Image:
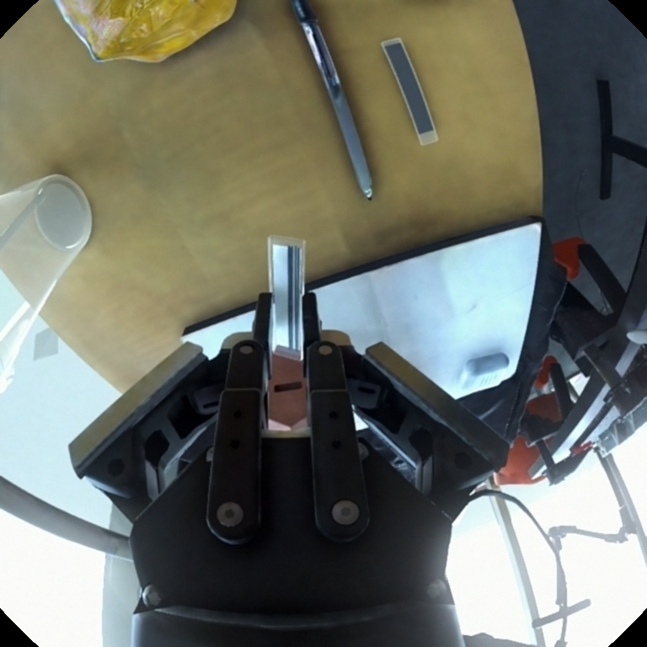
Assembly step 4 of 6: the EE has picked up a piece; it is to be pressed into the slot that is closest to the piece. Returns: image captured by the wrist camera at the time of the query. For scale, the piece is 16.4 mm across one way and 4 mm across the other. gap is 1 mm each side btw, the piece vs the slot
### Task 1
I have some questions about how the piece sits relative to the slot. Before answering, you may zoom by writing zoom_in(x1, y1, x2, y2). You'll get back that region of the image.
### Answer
zoom_in(180, 240, 390, 450)
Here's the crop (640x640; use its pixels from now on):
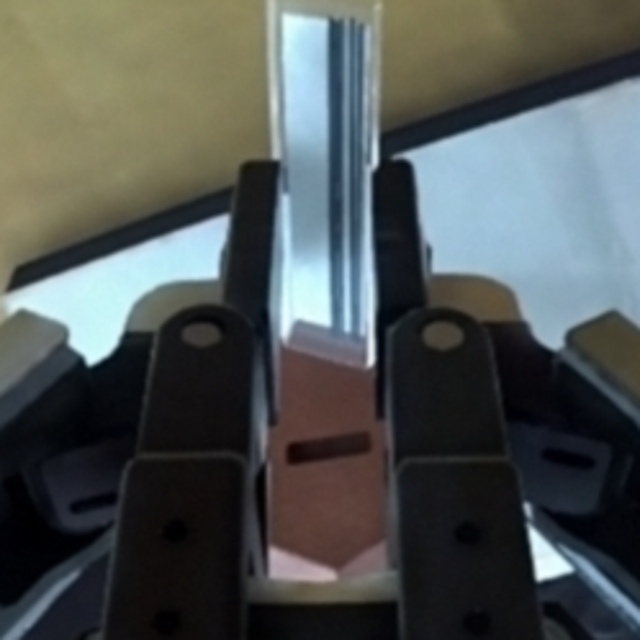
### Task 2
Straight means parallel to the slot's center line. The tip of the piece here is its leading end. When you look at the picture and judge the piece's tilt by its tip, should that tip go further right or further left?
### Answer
The tip should go further right.
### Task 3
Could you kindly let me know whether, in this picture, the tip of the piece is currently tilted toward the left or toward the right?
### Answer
The tip is tilted toward the left.
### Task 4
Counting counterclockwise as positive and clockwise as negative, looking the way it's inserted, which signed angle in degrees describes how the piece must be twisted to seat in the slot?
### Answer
24°
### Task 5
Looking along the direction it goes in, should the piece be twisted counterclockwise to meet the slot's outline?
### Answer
Yes.
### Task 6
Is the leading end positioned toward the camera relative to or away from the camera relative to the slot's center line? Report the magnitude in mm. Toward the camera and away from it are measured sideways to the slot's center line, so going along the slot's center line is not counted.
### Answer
6 mm toward
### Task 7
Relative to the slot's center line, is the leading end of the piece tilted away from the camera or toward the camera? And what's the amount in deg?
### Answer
1° toward
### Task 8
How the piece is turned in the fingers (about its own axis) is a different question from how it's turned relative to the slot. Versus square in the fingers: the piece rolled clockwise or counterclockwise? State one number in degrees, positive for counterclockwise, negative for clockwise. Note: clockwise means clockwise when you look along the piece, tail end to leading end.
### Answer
-23
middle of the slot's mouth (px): (328, 448)
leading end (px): (328, 352)
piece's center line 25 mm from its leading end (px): (325, 240)
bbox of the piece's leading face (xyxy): [282, 334, 375, 372]
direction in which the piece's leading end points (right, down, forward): [-0.06, 0.80, 0.60]
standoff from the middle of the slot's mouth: 33 mm
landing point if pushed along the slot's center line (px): (365, 459)
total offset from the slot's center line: 9 mm
